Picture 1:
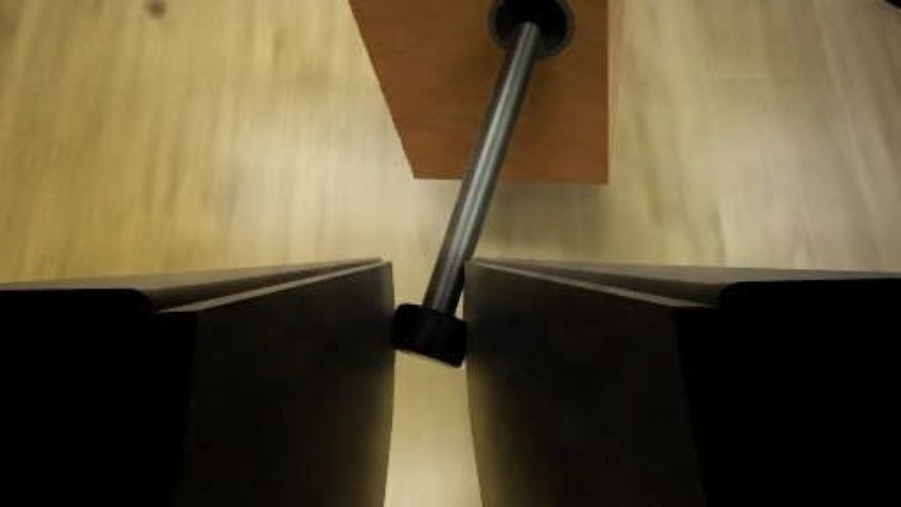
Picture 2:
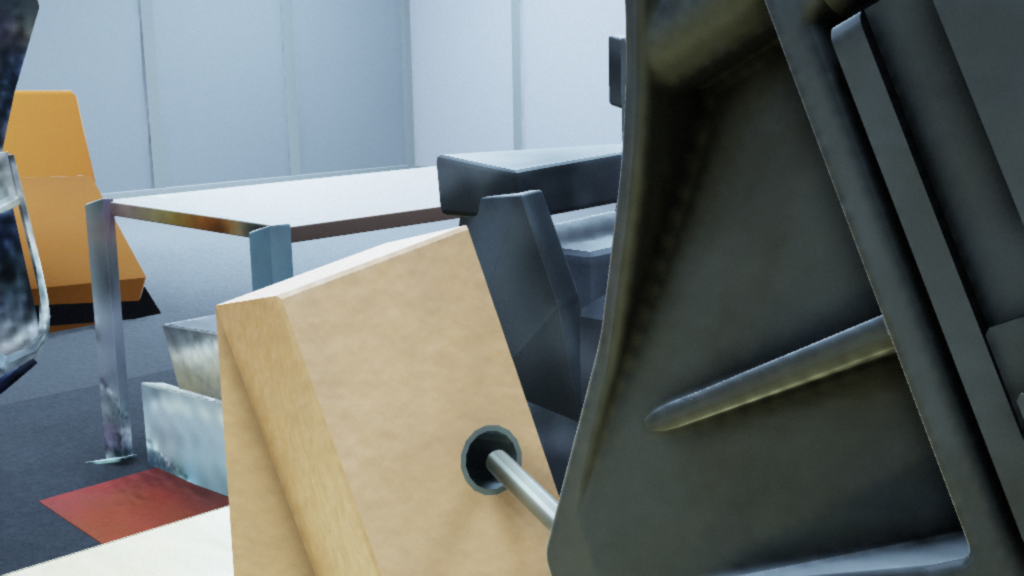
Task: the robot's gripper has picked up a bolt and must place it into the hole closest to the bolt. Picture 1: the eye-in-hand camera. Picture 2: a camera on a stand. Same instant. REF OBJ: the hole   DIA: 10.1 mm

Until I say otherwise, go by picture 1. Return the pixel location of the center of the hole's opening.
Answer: (530, 25)

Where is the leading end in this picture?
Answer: (529, 28)

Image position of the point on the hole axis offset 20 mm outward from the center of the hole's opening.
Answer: (506, 128)

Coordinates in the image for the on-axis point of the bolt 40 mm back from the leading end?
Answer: (440, 302)

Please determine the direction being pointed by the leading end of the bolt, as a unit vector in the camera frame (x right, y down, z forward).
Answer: [0.30, -0.93, 0.22]

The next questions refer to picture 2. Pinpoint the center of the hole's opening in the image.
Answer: (491, 460)

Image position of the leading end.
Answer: (494, 458)

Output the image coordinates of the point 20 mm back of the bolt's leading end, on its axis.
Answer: (545, 508)

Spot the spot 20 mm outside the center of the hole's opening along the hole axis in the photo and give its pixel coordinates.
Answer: (551, 468)

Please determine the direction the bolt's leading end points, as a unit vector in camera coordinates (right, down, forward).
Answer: [-0.42, -0.27, 0.87]

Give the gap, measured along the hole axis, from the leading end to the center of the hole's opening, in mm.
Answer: 1.1 mm

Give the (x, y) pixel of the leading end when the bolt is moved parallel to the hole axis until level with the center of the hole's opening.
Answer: (491, 458)

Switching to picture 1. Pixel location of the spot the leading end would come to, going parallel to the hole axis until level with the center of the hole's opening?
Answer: (530, 23)

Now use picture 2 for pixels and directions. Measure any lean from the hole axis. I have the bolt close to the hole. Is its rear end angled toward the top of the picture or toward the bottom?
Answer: Bottom

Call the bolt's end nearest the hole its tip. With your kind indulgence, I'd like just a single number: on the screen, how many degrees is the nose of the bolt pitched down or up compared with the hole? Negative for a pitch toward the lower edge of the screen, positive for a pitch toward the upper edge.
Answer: +19°

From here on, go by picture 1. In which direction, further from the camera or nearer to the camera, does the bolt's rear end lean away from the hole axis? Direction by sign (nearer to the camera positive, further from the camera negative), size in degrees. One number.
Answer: -19
